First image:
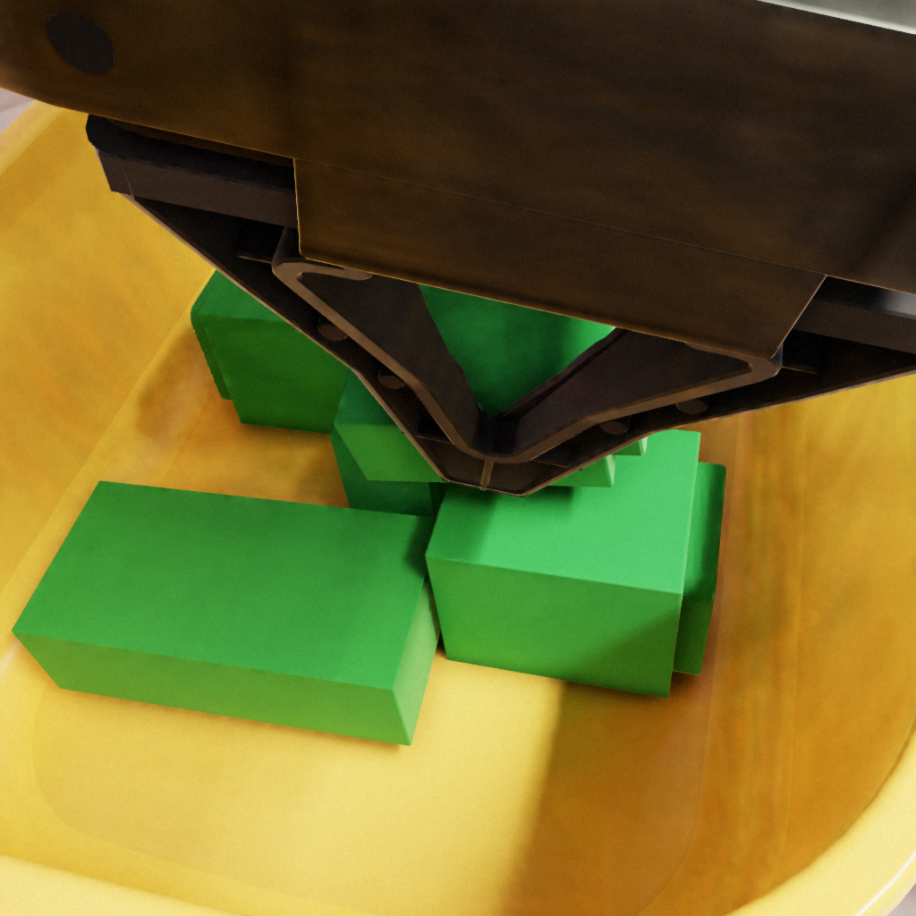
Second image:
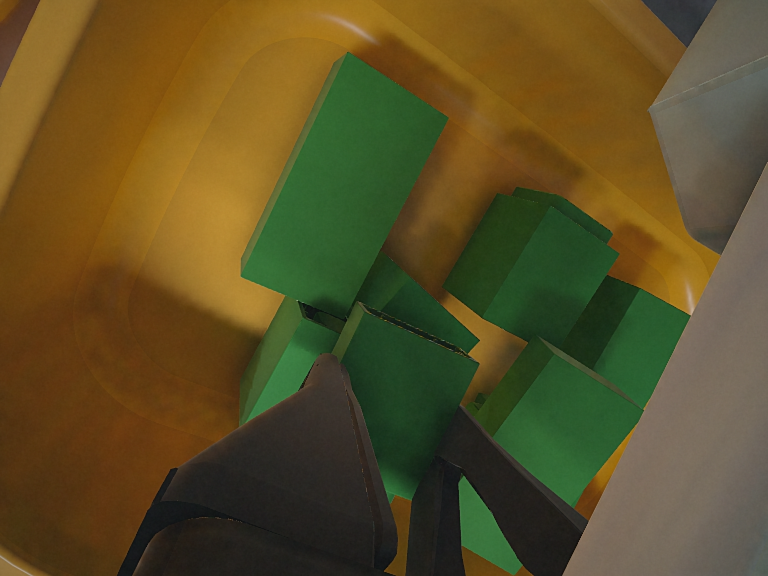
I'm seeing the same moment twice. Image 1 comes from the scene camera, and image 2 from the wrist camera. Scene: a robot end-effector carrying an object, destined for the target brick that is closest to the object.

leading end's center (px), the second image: (378, 387)
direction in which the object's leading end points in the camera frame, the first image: [0.24, 0.54, 0.81]
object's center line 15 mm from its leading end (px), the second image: (389, 408)
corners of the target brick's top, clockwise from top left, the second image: (302, 316), (401, 359), (337, 466), (237, 435)
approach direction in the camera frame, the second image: [-0.27, -0.30, 0.91]
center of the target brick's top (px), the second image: (321, 396)
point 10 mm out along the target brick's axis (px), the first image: (566, 448)
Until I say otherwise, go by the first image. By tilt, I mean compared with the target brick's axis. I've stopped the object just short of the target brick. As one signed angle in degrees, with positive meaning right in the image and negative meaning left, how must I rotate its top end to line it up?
8°
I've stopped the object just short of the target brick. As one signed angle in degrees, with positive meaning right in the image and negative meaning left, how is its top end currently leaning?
-8°
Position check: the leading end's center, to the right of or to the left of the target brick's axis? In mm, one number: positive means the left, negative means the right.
+9.6
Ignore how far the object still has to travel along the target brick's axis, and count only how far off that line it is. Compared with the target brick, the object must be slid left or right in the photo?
Right
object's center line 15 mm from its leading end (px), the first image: (480, 338)
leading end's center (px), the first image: (501, 398)
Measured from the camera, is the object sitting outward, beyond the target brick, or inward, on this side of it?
Outward
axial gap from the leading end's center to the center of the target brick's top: 9.2 mm
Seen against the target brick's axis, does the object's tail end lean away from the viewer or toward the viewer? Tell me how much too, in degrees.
toward, 8°
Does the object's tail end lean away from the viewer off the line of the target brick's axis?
no
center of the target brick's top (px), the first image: (567, 491)
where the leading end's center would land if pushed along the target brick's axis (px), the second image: (370, 372)
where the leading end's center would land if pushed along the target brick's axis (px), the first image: (504, 438)
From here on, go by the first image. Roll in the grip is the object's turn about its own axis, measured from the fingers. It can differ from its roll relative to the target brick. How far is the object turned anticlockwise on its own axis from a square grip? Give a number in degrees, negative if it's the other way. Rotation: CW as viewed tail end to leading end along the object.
+1
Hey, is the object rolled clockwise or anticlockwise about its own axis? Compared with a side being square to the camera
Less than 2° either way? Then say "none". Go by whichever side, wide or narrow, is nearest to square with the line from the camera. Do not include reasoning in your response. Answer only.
clockwise
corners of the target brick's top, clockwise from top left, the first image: (471, 405), (702, 430), (684, 595), (422, 556)
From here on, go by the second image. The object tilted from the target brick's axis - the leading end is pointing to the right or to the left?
right
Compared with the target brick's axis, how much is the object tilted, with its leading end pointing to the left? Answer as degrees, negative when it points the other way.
-2
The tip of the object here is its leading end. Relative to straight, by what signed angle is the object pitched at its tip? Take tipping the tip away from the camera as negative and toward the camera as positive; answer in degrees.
-11°
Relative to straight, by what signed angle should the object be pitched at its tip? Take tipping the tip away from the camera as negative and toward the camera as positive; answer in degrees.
+11°
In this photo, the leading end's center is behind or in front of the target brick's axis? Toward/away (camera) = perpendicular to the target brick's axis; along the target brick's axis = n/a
in front
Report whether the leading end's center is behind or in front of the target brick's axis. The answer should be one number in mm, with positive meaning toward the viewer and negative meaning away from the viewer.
+0.8
